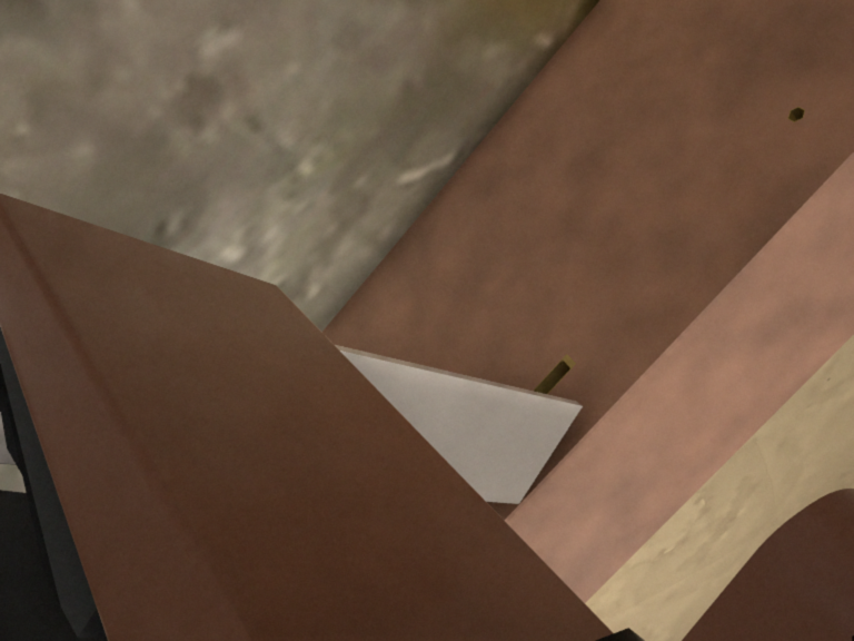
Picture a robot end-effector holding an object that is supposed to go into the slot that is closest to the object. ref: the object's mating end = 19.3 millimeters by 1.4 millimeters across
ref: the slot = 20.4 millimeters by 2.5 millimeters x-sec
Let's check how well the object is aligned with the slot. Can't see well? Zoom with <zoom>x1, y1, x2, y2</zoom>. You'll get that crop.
<zoom>290, 251, 680, 641</zoom>
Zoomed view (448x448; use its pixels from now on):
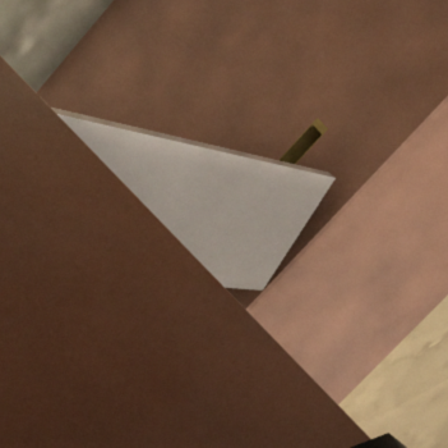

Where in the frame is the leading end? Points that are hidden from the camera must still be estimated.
(296, 232)

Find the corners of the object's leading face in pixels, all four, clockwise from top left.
(330, 173), (337, 179), (263, 290), (257, 283)

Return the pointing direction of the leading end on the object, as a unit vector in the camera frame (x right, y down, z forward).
[0.65, 0.21, 0.73]

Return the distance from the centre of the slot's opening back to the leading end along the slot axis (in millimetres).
7.0

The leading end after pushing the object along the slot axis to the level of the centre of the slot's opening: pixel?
(324, 245)

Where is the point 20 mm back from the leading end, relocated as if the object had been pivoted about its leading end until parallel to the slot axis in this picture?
(206, 189)

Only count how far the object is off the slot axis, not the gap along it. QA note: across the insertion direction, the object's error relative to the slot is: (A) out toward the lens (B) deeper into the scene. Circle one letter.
A

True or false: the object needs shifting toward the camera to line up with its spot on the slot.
False

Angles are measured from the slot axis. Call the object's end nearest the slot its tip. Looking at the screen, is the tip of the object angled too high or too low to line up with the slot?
Too high

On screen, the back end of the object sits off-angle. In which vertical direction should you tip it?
Up

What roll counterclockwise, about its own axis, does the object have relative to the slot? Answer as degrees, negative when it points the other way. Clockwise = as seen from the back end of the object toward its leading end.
6.4

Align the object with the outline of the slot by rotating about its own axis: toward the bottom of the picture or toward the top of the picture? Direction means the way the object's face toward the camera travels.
Down

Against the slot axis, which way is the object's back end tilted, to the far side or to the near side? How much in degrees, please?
3.3° to the near side
